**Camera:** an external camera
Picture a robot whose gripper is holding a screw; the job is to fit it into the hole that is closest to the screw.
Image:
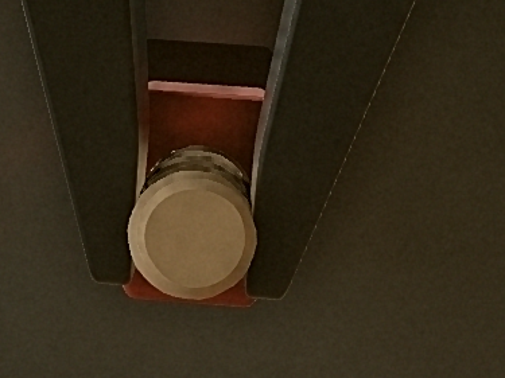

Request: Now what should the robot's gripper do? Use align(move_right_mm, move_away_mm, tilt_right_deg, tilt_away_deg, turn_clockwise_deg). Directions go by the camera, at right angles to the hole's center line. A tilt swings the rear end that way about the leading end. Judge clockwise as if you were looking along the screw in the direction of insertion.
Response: align(-0.8, -2.5, 0, 10, 0)
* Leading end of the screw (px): (199, 183)
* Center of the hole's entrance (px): (196, 151)
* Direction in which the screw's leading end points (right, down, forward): [0.07, -0.18, 0.98]
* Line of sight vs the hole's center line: 18.3 deg
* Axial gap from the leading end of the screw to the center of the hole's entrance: 4.5 mm
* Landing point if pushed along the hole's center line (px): (200, 171)
